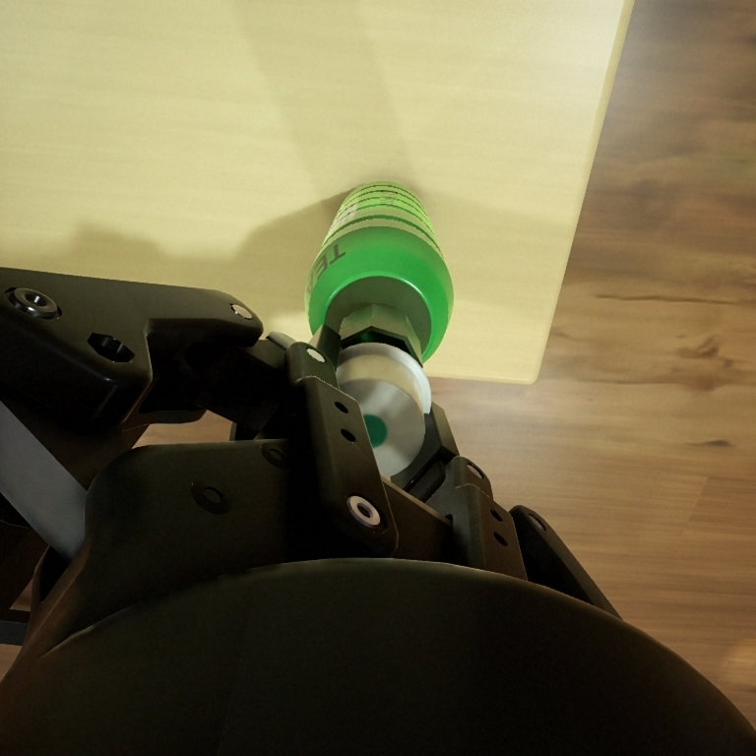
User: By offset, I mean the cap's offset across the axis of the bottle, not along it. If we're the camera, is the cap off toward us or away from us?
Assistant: away from us
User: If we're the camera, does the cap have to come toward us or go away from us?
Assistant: toward us
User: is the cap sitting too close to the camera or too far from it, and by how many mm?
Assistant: too far from the camera, 7 mm
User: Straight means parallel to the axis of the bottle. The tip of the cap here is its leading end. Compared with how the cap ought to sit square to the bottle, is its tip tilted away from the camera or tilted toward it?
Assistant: Away from the camera
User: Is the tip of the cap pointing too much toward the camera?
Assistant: No
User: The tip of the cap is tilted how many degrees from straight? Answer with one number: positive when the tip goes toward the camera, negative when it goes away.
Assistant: -7°
